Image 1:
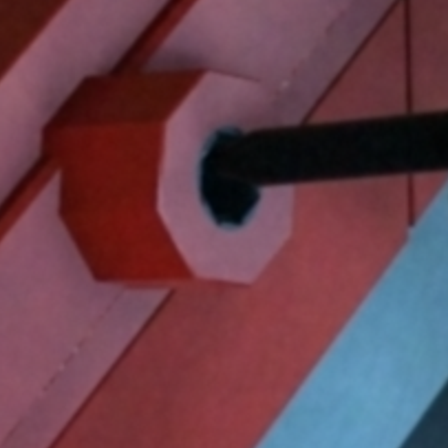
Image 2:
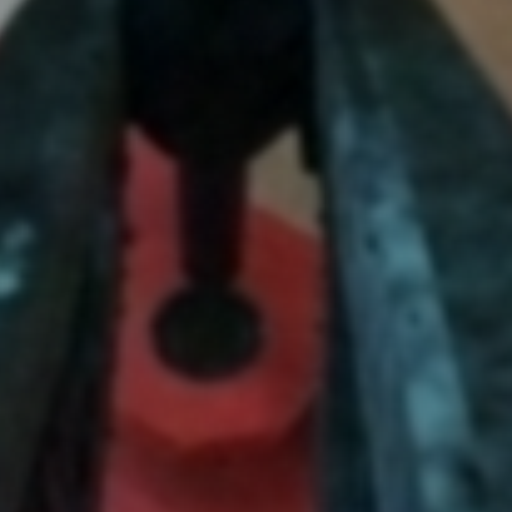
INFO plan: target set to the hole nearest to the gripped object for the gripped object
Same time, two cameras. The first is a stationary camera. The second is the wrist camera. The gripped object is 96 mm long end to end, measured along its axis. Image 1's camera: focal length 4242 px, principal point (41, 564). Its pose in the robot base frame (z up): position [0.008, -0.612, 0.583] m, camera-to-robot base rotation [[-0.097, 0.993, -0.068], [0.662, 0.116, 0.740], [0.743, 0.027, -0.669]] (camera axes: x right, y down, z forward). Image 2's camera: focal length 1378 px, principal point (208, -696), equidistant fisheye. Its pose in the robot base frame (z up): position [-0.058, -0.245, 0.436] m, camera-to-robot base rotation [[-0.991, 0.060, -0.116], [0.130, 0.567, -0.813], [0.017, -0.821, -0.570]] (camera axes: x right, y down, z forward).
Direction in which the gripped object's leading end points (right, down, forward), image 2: [0.00, 0.89, 0.45]
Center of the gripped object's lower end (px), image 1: (220, 161)
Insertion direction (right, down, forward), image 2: [-0.02, 0.82, 0.57]
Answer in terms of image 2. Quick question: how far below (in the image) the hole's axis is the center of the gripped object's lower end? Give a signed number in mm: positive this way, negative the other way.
-4
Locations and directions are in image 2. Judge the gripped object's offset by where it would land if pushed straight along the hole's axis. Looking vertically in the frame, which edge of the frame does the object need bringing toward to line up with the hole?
The bottom edge
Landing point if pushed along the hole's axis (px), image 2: (210, 289)
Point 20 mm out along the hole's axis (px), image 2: (211, 282)
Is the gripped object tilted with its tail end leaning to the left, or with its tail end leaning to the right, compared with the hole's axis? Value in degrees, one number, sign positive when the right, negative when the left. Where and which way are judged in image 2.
-1
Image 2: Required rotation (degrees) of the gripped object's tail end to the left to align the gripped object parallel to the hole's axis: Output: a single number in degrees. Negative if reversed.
-1
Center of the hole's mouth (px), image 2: (207, 332)
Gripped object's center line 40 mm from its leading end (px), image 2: (212, 78)
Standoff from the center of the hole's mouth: 2 mm
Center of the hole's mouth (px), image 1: (229, 178)
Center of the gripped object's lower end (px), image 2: (211, 284)
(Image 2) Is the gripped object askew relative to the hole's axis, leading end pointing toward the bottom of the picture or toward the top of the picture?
Down
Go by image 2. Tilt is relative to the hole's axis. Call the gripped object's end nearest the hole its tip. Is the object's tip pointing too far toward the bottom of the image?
Yes
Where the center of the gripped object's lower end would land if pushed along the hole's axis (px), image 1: (204, 162)
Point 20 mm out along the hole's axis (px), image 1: (381, 172)
